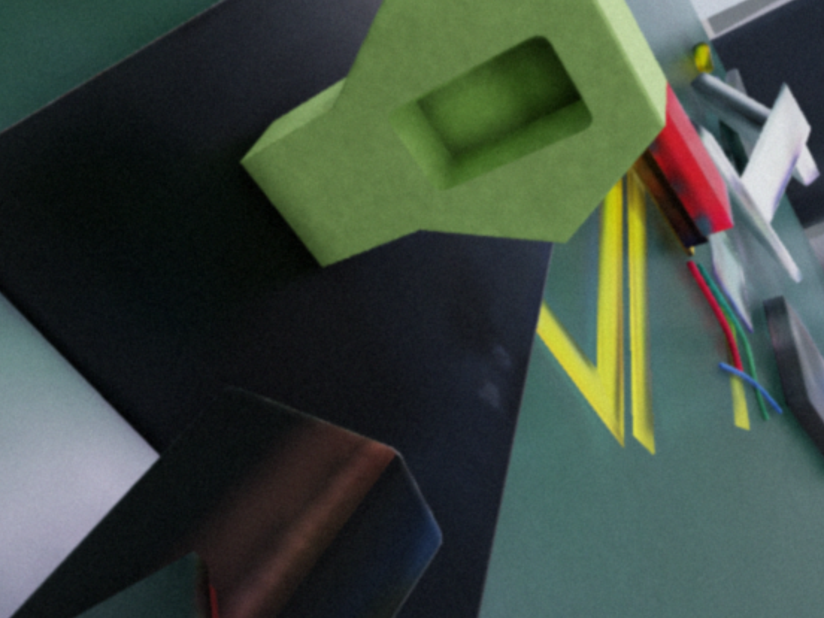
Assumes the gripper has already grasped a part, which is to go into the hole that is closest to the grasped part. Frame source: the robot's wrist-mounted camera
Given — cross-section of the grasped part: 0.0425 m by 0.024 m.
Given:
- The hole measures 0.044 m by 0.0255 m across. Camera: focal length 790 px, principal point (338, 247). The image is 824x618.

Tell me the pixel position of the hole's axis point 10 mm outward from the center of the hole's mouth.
(478, 139)
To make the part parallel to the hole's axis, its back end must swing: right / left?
Right
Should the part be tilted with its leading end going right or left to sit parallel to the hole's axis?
Left
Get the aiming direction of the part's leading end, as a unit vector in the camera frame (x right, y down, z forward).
[0.60, -0.63, 0.50]
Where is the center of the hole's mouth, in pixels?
(486, 119)
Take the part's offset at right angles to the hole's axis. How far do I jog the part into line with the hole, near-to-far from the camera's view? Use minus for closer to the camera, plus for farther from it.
-21.2 mm
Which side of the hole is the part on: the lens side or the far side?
the far side
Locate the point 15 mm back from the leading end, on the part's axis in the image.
(277, 522)
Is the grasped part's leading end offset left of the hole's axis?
Yes
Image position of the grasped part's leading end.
(332, 453)
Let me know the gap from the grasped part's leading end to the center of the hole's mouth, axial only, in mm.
89.2
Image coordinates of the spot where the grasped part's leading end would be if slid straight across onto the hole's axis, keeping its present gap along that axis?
(381, 385)
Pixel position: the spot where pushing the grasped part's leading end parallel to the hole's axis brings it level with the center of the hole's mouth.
(445, 183)
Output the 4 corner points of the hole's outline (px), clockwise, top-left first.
(383, 114), (543, 30), (597, 124), (438, 193)
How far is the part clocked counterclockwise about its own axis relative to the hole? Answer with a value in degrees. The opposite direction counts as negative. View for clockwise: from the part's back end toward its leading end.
-16
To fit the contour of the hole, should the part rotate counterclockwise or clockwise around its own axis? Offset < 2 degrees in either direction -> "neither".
Counterclockwise
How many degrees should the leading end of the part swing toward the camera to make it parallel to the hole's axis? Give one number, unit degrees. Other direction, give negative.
-15
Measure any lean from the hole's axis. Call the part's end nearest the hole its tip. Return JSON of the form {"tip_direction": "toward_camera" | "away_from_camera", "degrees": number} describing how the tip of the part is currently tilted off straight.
{"tip_direction": "toward_camera", "degrees": 15}
